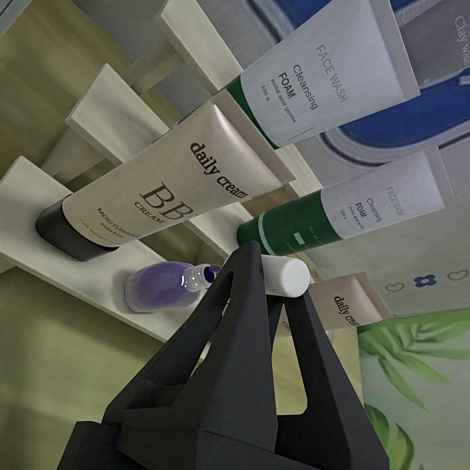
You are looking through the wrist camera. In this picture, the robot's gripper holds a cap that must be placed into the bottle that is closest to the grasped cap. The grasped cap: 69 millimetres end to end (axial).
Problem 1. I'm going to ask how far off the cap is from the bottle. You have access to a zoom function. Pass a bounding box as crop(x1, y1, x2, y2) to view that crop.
crop(160, 200, 260, 300)
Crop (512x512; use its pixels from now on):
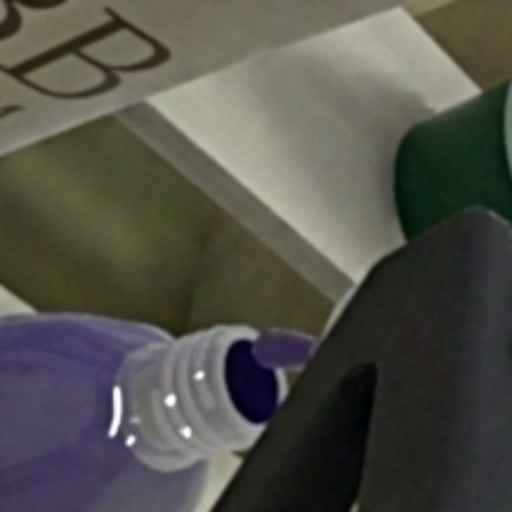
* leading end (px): [265, 347]
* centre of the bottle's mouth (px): [252, 381]
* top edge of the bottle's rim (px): [240, 338]
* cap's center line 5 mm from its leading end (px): [287, 350]
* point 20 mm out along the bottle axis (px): [411, 335]
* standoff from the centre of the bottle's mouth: 2.7 mm
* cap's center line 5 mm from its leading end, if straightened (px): [303, 336]
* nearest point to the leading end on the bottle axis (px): [273, 375]
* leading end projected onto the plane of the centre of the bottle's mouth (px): [244, 353]
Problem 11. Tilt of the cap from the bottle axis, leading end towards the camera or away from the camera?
away
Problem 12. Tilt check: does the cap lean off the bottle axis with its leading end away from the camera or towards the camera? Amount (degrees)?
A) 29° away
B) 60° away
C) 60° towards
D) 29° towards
A
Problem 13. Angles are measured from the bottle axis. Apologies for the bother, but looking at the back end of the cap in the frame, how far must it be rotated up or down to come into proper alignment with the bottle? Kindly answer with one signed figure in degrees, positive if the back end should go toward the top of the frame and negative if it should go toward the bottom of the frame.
+10°
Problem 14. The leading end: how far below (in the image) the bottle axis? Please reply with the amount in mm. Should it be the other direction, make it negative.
-2.9
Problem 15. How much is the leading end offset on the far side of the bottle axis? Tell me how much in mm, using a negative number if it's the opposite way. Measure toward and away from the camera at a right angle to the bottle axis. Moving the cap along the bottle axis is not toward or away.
0.0
